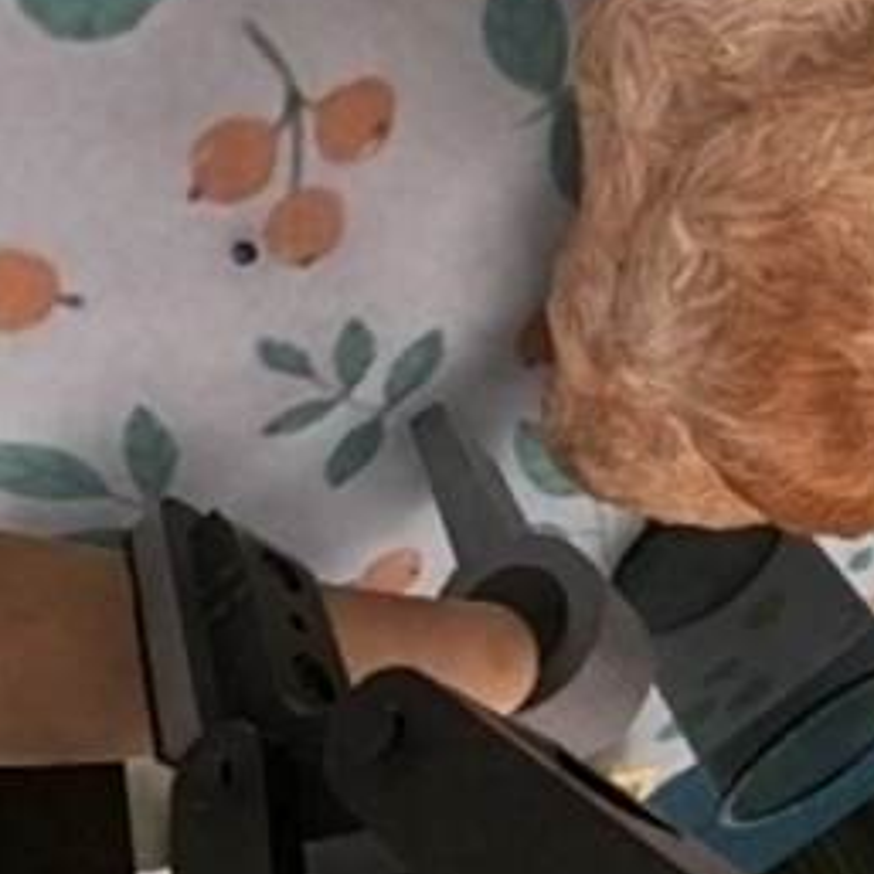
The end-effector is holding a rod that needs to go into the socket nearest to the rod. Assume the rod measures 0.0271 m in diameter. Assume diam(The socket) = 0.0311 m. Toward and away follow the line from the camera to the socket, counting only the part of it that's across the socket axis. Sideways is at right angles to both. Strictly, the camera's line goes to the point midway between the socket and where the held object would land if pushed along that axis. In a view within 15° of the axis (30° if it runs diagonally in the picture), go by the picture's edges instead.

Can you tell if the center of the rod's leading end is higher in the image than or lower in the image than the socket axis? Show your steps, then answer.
Leading end at (483, 662), socket at (510, 622)
Gap along the axis ≈ 10.6 mm
Pushed straight in, it lands at (501, 677)
Its miss has a component of 47.3 px down in the image
Scale that way ≈ 4.2 px/mm
Offset = 47.3 / 4.2 = 11.3 mm
=> lower

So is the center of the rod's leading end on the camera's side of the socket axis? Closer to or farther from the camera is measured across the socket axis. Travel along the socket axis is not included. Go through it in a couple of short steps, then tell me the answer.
Leading end at (483, 662), socket at (510, 622)
Gap along the axis ≈ 10.6 mm
Pushed straight in, it lands at (501, 677)
Its miss has a component of 29.1 px towards the camera
Scale that way ≈ 3.41 px/mm
Offset = 29.1 / 3.41 = 8.5 mm
=> yes

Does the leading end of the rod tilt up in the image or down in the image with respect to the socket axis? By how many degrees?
13 degrees up

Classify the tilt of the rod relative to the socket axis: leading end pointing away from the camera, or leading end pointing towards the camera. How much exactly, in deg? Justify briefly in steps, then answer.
Leading end at (483, 662)
50 mm back along its center line: (384, 663)
If it were straight, that would be at (373, 575)
The difference has a component of 55.5 px towards the camera
At about 4.01 px/mm, that's 55.5 / 4.01 = 13.8 mm
Its rear end leans asin(13.8 / 50) = 16° that way, so its leading end points away from the camera
=> 16 degrees away
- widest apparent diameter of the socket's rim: 129 px
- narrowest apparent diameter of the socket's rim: 104 px
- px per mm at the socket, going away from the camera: 3.4
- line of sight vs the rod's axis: 22 degrees
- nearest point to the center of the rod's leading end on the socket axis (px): (492, 606)
